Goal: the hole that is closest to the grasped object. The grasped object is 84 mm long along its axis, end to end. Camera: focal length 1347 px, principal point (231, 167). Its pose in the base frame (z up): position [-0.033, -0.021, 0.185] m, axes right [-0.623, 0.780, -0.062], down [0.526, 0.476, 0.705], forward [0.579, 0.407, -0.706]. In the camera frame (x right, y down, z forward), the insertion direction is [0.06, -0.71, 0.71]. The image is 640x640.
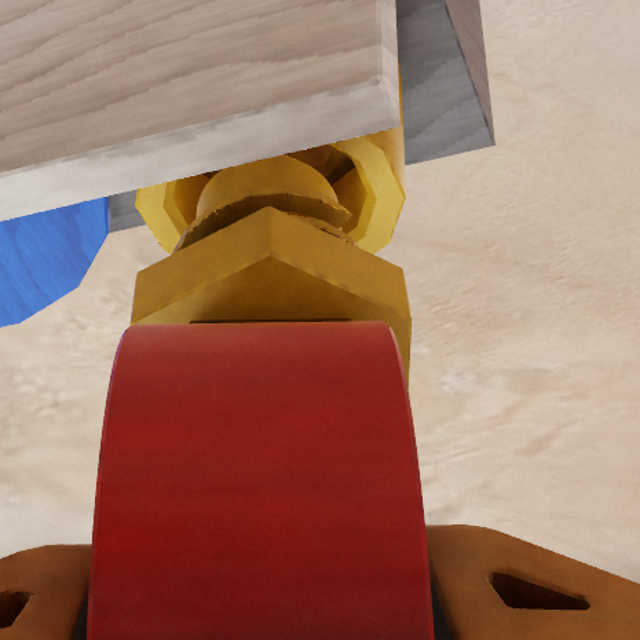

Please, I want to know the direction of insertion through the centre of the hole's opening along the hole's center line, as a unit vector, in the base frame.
[0.00, 0.00, -1.00]
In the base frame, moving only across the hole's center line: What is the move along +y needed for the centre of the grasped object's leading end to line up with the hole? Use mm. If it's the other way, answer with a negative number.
2
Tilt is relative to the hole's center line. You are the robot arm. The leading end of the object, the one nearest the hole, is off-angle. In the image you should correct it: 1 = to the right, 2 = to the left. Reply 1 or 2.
1
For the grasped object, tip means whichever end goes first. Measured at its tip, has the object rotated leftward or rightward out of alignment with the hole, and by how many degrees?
Leftward, 2°
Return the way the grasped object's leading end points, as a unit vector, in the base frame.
[0.22, 0.12, -0.97]
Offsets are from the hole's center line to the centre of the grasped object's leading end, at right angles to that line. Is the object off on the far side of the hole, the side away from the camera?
No
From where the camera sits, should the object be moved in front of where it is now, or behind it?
behind
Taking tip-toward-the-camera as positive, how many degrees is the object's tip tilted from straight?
-14 degrees
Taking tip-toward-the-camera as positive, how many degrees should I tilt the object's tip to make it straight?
14 degrees
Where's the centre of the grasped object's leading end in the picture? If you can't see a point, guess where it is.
(267, 206)
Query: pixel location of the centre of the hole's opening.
(268, 202)
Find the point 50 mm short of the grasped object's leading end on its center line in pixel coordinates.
(275, 567)
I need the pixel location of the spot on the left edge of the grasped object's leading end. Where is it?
(199, 204)
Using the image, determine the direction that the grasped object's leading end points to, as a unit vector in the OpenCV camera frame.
[0.01, -0.51, 0.86]
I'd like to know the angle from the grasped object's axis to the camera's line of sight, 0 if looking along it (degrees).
32°
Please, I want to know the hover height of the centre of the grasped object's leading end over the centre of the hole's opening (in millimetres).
4 mm
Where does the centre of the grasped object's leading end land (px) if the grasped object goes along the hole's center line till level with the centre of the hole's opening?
(269, 178)
